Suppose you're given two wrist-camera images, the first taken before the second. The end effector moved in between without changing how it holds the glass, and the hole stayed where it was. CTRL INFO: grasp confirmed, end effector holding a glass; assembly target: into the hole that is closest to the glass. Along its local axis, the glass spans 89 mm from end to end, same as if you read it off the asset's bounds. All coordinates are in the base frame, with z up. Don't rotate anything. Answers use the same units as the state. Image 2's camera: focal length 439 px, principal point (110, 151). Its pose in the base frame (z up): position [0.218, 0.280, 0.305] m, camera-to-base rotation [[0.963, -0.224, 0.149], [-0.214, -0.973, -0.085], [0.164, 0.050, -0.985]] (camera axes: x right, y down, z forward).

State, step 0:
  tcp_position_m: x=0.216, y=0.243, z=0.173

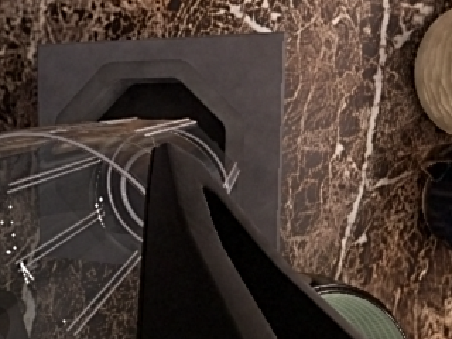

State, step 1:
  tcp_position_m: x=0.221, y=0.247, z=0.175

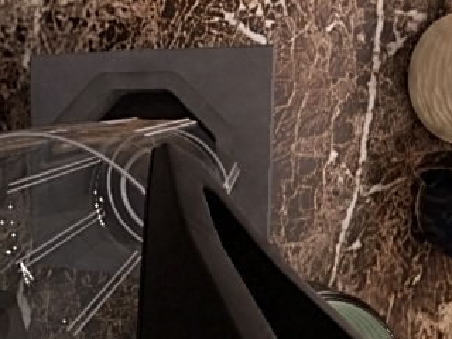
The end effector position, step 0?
x=0.216, y=0.243, z=0.173
